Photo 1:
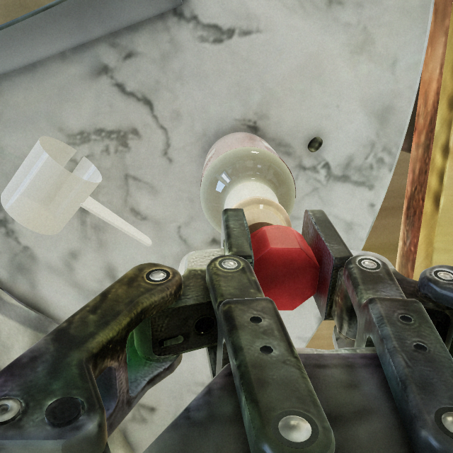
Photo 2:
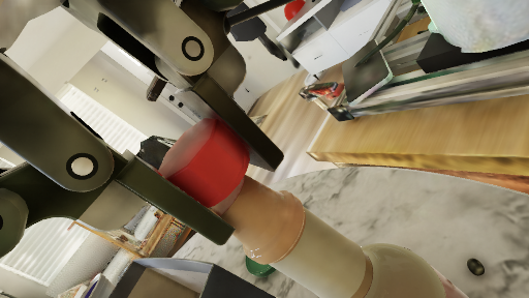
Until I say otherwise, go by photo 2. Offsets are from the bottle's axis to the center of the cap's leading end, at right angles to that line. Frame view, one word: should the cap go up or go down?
down

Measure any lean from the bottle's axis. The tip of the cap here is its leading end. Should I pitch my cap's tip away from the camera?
No.

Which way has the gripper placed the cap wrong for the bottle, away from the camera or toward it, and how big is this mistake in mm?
Toward the camera, 1.3 mm.

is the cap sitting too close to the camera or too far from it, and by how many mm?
too close to the camera, 1.3 mm

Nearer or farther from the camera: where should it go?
farther

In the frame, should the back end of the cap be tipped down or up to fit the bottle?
down
